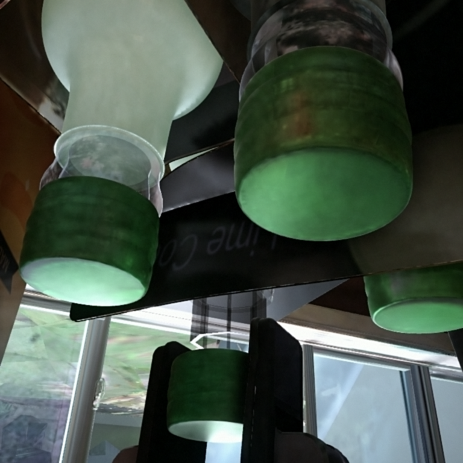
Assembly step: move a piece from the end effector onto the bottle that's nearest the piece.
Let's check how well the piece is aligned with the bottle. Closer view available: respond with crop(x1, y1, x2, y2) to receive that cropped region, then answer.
crop(150, 313, 300, 463)
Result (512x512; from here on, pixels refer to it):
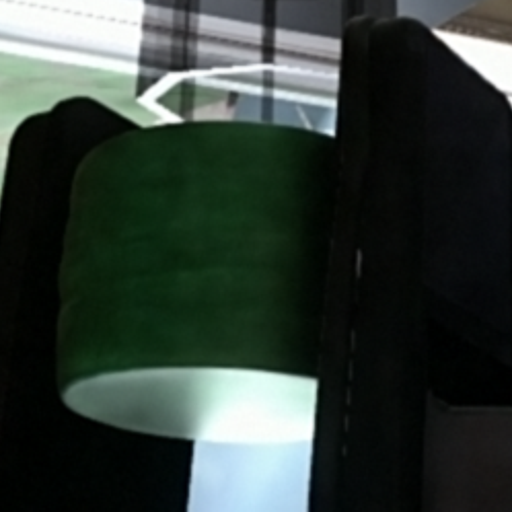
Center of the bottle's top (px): (266, 105)
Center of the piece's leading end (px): (236, 175)
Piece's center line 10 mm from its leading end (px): (230, 303)
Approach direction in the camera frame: [0.04, -0.87, 0.50]
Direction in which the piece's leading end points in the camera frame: [0.03, -0.81, 0.59]
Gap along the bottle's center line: 5.6 mm
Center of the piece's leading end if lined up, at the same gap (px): (263, 175)
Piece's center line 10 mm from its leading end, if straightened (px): (230, 307)
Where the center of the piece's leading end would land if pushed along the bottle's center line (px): (240, 105)
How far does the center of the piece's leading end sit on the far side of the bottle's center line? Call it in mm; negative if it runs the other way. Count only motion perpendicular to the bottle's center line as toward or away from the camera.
+0.4
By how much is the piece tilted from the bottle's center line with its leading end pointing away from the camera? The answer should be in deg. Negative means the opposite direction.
+6
